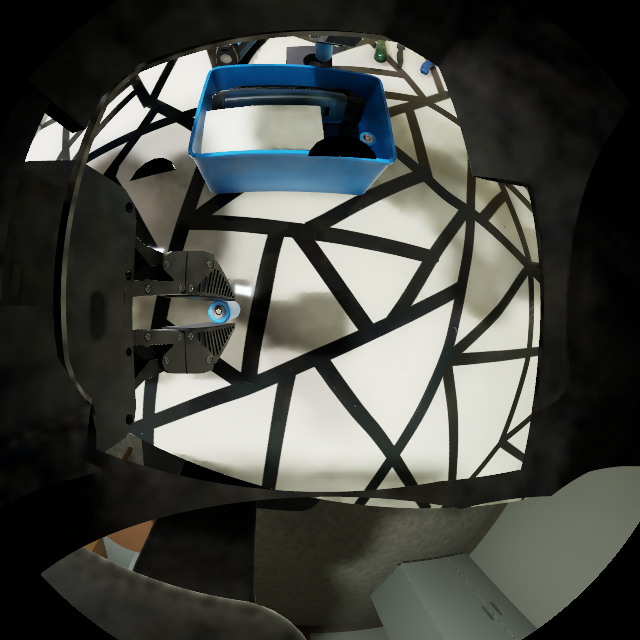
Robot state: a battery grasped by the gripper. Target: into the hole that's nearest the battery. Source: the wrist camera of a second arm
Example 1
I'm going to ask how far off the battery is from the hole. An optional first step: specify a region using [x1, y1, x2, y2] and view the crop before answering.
[270, 0, 370, 100]
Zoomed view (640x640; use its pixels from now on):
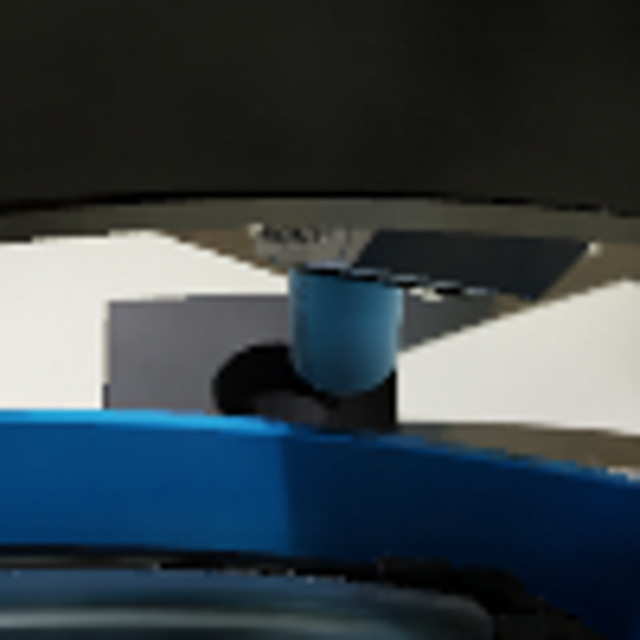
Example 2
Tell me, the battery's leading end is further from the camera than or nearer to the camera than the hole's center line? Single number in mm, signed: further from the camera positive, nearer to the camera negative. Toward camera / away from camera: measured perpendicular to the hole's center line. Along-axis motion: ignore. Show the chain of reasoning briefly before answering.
Leading end at (344, 356), hole at (277, 388)
Gap along the axis ≈ 13.2 mm
Pushed straight in, it lands at (342, 388)
Its miss has a component of 0.9 px further from the camera
Scale that way ≈ 3.98 px/mm
Offset = 0.9 / 3.98 = 0.2 mm
So: +0.2
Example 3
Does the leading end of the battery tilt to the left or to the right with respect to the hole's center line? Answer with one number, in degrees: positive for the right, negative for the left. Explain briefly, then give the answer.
Leading end at (344, 356)
30 mm back along its center line: (345, 283)
If it were straight, that would be at (348, 274)
The difference has a component of 2.9 px to the left
At about 6.26 px/mm, that's 2.9 / 6.26 = 0.5 mm
Its rear end leans asin(0.5 / 30) = 1° that way, so its leading end points to the right
So: +1
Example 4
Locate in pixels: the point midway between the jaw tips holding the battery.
(348, 201)
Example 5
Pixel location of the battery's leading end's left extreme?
(292, 356)
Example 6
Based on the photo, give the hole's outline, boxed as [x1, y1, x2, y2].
[212, 342, 342, 436]
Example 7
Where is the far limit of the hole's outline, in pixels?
(277, 342)
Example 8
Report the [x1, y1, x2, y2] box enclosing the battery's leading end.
[292, 318, 396, 395]
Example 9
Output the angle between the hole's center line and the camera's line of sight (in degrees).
31
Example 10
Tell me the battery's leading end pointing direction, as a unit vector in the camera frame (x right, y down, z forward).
[0.01, -0.50, 0.86]
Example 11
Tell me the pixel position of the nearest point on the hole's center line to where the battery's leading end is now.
(276, 356)
